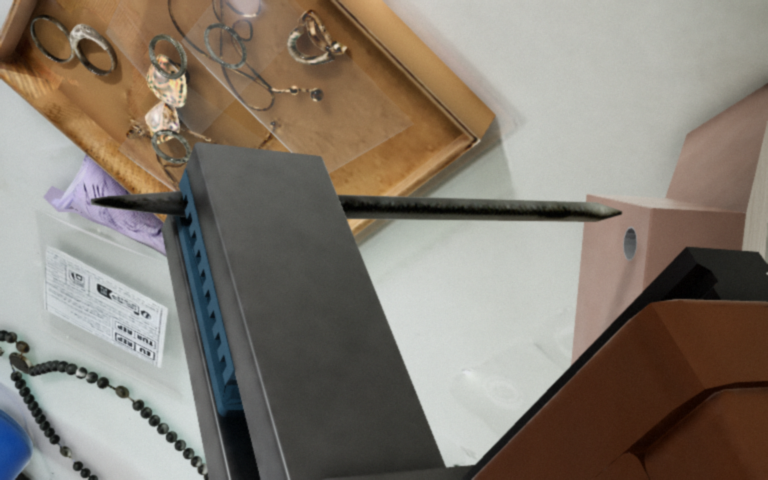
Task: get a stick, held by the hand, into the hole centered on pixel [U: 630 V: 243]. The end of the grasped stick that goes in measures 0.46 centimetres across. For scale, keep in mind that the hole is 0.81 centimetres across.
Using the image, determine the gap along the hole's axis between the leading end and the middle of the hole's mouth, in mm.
9.3

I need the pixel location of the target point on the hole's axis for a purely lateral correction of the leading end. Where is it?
[594, 241]

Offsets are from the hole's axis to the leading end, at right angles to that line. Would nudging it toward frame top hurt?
Yes

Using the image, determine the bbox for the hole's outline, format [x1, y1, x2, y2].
[623, 227, 636, 259]

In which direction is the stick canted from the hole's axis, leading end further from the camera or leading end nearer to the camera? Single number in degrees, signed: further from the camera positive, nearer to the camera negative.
26

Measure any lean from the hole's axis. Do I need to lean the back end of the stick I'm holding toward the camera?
No.

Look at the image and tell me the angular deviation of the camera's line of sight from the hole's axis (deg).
67

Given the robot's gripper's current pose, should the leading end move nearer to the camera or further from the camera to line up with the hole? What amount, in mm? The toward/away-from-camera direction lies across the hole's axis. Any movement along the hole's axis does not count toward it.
15.9 mm further

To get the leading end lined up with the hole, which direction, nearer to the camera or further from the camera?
further

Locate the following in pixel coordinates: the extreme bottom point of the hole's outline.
[629, 259]

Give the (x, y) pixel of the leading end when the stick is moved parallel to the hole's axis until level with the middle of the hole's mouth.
[658, 214]

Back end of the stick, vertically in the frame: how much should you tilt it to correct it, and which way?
2°, up

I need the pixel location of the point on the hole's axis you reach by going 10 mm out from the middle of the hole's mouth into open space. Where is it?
[592, 241]

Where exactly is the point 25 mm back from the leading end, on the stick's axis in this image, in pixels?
[542, 211]

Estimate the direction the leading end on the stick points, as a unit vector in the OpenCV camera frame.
[0.84, 0.00, 0.55]

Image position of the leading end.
[620, 212]
